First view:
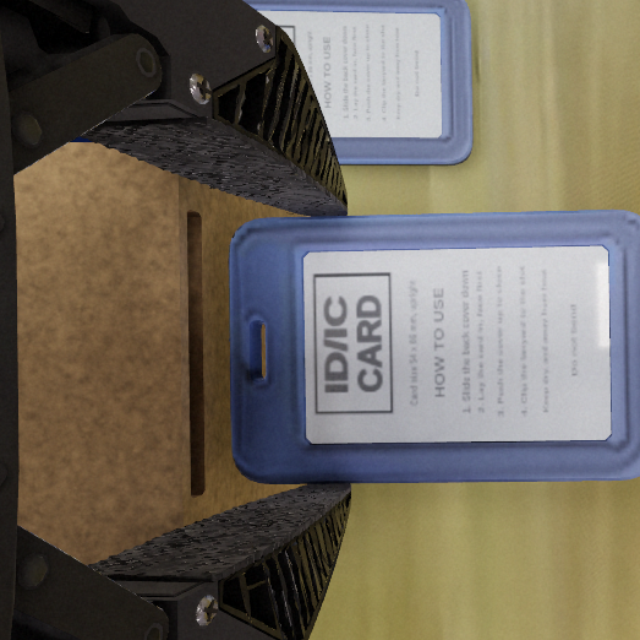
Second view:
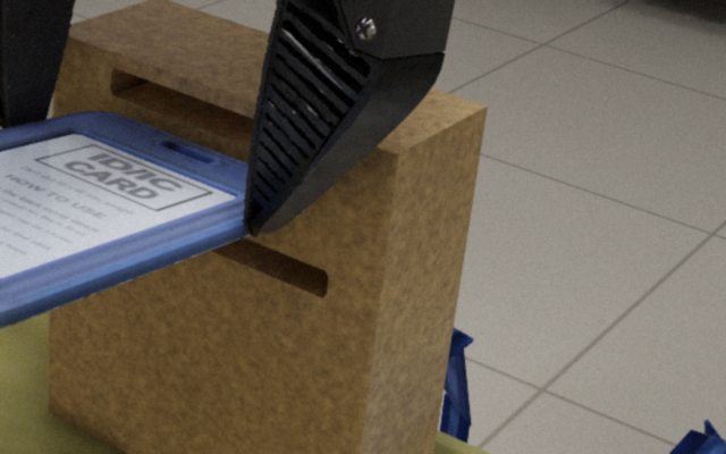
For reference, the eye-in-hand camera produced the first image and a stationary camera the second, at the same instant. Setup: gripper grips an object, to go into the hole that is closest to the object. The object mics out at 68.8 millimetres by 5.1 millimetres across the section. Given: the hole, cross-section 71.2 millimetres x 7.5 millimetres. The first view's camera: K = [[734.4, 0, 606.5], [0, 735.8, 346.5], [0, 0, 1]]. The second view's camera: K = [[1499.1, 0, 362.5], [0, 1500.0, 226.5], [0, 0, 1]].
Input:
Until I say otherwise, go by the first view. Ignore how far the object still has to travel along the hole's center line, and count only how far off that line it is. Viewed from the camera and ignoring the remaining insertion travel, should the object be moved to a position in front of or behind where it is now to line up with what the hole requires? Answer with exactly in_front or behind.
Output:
in_front
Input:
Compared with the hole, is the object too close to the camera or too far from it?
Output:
Too far
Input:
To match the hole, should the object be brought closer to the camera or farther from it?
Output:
Closer
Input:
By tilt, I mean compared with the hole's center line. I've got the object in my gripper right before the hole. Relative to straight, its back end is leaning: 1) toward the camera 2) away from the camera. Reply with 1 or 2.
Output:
1
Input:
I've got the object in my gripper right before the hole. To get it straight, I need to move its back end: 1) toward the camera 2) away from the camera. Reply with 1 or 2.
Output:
2
